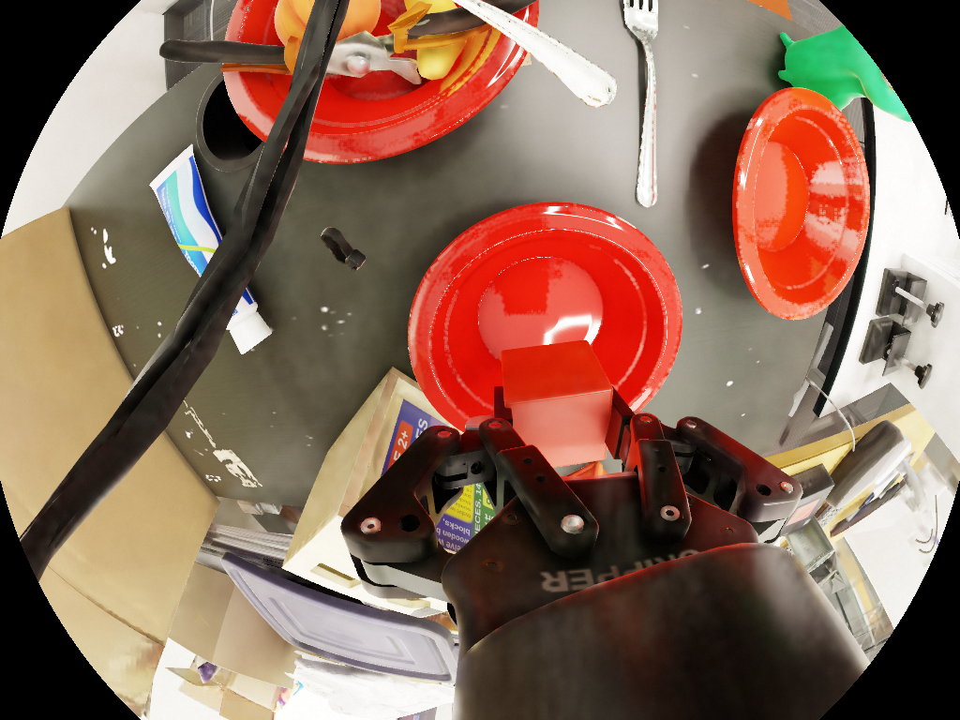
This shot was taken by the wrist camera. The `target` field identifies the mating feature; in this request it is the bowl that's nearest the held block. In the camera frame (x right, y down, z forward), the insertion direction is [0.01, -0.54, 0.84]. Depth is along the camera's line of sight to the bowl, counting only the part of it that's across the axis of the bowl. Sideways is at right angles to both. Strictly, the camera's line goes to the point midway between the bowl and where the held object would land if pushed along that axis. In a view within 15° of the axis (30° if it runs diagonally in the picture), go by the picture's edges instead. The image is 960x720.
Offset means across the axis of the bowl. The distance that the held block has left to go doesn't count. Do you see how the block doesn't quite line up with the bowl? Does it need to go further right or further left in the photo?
It needs to go further right.

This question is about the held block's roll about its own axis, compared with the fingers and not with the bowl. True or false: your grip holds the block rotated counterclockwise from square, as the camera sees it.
True

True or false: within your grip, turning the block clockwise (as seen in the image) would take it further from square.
False

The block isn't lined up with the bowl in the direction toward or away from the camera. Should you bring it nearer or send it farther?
Nearer

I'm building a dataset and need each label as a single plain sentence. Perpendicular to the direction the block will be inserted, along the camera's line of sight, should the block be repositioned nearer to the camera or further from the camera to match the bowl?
It should be repositioned nearer to the camera.

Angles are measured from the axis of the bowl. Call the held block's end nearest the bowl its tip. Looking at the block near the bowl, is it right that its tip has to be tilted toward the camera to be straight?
Yes

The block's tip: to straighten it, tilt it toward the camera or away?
Toward, by 2°.

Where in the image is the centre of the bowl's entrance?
(553, 354)

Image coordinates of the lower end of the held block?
(546, 379)

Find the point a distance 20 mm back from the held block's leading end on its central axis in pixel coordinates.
(552, 401)

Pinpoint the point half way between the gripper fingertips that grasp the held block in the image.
(551, 400)

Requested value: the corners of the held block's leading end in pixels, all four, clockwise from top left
(500, 349), (587, 338), (586, 405), (509, 415)

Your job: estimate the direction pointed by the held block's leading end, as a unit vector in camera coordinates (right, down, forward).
[0.01, -0.51, 0.86]

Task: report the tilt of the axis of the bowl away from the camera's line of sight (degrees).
33

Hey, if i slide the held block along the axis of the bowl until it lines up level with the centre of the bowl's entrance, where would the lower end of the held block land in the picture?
(541, 359)

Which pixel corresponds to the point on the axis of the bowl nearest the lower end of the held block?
(560, 373)
